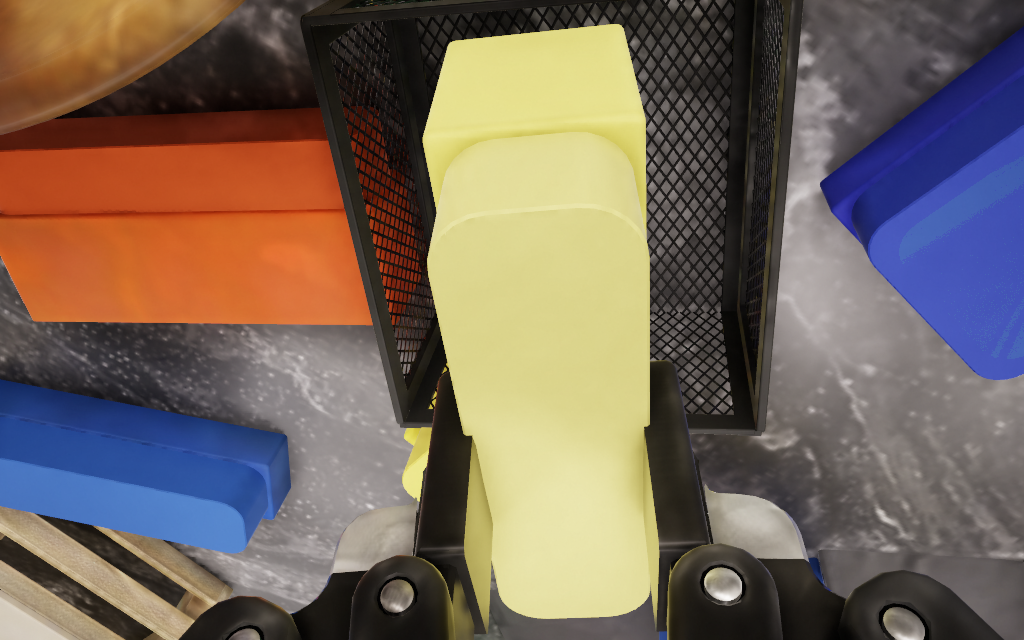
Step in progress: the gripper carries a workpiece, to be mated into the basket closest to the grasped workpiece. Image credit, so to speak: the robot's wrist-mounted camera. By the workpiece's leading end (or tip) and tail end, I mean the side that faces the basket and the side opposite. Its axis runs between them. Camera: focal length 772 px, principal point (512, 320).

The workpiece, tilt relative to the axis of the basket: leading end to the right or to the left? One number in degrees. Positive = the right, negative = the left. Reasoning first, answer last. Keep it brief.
Leading end at (555, 254)
50 mm back along its center line: (559, 425)
If it were straight, that would be at (521, 399)
The difference has a component of 43.1 px to the right
At about 6.16 px/mm, that's 43.1 / 6.16 = 7.0 mm
Its tail end leans asin(7.0 / 50) = 8° that way, so its leading end points to the left
Answer: -8
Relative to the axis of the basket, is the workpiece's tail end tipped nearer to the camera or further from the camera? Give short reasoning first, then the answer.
If it were straight, the workpiece would be seen about 29° from end-on
It's seen about 34° from end-on
Its tail end leans 34 - 29 = 5° further from the camera, so its leading end points nearer to the camera
Answer: Further
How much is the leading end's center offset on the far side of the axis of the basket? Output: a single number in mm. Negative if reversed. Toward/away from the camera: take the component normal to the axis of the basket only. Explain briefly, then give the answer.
Leading end at (555, 254), basket at (557, 249)
Gap along the axis ≈ 11.9 mm
Pushed straight in, it lands at (560, 230)
Its miss has a component of 19.5 px nearer to the camera
Scale that way ≈ 3.9 px/mm
Offset = 19.5 / 3.9 = 5.0 mm
Answer: -5.0
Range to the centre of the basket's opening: 17.9 cm
